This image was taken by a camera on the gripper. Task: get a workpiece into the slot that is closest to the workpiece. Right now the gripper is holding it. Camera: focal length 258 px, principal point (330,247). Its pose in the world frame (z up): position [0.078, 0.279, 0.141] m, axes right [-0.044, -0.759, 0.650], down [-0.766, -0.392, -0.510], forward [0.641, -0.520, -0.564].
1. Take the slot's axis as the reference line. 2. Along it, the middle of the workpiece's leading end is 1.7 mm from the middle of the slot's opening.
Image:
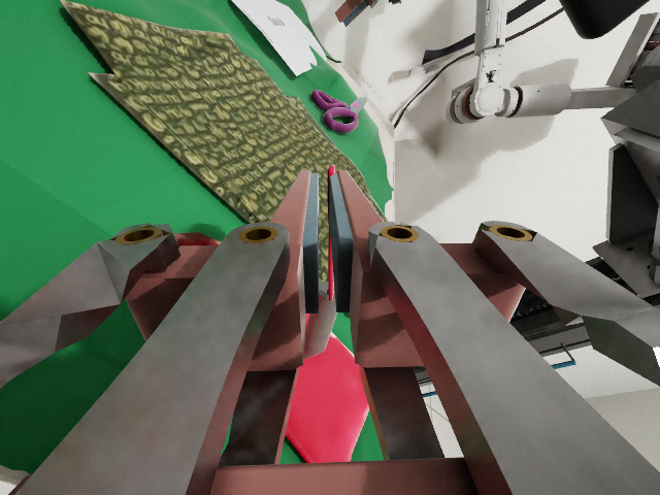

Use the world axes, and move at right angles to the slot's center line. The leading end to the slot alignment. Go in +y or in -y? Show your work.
Move right ≈ -1.8 mm, along [-0.29, -0.81, 0.51]
Move away from the camera ≈ 7.9 mm, along [0.90, -0.41, -0.14]
y: -1.8 × -0.81 + 7.9 × -0.41 = -1.8 mm
So: -y
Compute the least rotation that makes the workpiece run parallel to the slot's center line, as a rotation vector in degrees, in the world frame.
[11, -8, 0]
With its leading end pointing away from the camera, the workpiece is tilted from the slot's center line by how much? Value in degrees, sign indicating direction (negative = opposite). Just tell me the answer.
-4
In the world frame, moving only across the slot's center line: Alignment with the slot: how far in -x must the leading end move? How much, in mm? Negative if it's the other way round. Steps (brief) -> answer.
Move right ≈ -1.8 mm, along [-0.29, -0.81, 0.51]
Move away from the camera ≈ 7.9 mm, along [0.90, -0.41, -0.14]
x: -1.8 × -0.29 + 7.9 × 0.9 = 7.6 mm
So: -7.6
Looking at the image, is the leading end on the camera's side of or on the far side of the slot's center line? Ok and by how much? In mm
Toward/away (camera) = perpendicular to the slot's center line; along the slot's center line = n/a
camera's side, 7.9 mm
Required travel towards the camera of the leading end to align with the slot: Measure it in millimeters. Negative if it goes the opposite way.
-7.9
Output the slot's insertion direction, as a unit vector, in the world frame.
[-0.33, -0.42, -0.85]
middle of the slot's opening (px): (329,289)
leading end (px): (331,297)
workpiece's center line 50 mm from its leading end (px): (332,196)
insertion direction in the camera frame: [-0.22, 0.85, 0.48]
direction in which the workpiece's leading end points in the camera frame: [0.00, 0.91, 0.41]
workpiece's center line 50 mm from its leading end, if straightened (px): (359,203)
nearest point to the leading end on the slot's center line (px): (330,287)
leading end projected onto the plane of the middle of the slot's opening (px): (330,300)
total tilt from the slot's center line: 14°
